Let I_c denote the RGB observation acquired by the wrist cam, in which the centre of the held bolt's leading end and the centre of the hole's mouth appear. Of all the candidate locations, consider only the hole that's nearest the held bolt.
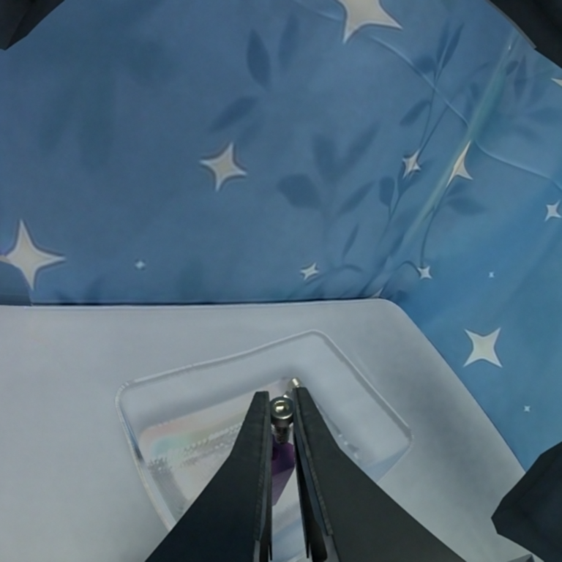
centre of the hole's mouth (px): (270, 453)
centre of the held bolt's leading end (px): (282, 438)
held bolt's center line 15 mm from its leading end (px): (281, 423)
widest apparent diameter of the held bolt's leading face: 14 px
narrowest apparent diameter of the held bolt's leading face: 12 px
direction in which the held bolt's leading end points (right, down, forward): [0.01, 0.84, 0.55]
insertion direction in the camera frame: [-0.22, 0.92, 0.32]
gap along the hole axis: 5.4 mm
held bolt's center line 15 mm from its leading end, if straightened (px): (290, 416)
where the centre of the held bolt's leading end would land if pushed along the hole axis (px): (279, 446)
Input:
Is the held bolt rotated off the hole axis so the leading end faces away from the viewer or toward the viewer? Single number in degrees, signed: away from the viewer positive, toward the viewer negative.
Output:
17
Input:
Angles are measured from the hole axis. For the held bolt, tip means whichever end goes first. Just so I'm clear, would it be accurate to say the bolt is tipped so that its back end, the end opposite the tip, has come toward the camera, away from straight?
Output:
Yes
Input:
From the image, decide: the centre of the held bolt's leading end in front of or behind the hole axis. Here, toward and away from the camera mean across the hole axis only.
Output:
behind
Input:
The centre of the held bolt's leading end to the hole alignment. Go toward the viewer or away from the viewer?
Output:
toward
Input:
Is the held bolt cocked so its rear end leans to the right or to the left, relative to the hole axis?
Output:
left
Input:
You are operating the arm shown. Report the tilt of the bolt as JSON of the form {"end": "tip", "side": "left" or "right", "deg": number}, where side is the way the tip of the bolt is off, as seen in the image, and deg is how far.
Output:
{"end": "tip", "side": "right", "deg": 9}
